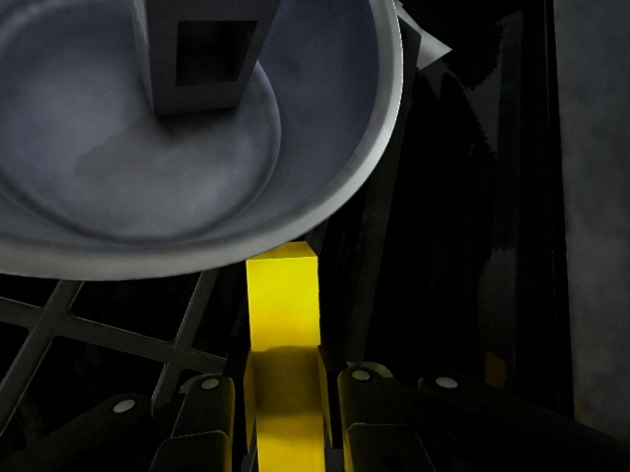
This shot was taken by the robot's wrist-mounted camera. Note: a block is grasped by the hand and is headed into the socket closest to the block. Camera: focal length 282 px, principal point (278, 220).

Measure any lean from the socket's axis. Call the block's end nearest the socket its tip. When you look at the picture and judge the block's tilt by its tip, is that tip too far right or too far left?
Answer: The tip is too far right.
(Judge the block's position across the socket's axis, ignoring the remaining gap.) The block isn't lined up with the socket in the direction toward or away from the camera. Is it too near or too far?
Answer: Too far
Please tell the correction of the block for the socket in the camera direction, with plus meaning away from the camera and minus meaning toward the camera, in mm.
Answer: -3 mm
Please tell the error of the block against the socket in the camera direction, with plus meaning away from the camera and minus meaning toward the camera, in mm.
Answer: +3 mm
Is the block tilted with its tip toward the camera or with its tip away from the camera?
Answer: It's tilted 9.9° with its tip toward the camera.
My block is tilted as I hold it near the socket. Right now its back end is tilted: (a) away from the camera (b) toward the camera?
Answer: a
